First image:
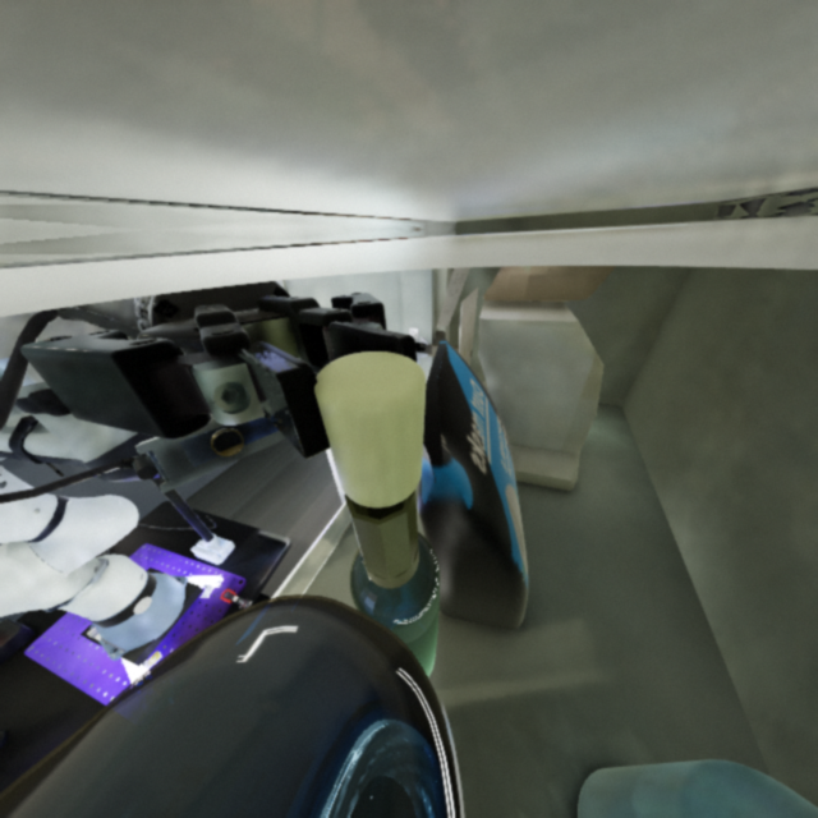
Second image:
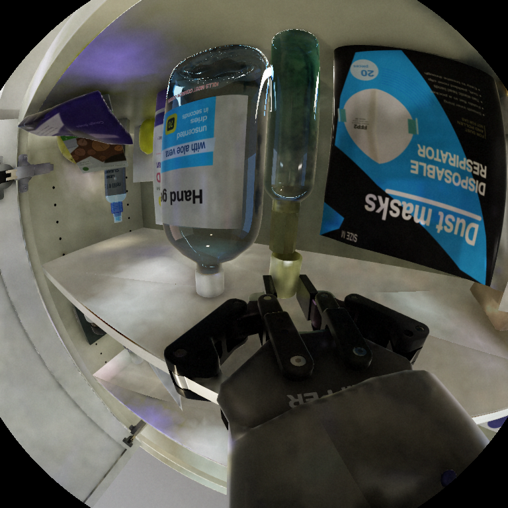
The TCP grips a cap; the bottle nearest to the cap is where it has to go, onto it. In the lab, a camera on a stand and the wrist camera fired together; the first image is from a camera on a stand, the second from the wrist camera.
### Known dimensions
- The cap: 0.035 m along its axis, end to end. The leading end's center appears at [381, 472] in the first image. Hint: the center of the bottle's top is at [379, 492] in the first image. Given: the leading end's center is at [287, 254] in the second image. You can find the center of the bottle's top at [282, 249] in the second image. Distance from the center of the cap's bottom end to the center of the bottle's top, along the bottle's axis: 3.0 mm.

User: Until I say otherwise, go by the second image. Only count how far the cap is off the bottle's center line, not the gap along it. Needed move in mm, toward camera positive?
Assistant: -3 mm
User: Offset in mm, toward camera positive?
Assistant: 3 mm
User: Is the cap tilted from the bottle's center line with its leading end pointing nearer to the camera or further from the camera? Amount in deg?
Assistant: Nearer, 5°
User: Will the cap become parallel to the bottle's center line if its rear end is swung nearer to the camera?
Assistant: Yes
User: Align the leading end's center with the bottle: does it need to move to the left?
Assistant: Yes
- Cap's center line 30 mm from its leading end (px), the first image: [373, 388]
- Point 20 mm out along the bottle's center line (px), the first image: [370, 439]
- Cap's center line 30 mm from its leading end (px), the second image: [283, 286]
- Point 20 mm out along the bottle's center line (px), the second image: [280, 272]
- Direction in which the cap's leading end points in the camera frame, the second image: [0.03, -0.91, -0.42]
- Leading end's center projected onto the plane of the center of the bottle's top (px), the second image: [287, 251]
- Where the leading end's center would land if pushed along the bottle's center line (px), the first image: [382, 479]
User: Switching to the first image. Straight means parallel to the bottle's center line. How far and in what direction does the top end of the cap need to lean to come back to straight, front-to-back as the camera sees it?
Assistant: 4° away from the camera
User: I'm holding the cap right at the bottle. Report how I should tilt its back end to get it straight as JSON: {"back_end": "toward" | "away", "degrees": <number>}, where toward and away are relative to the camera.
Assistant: {"back_end": "away", "degrees": 4}
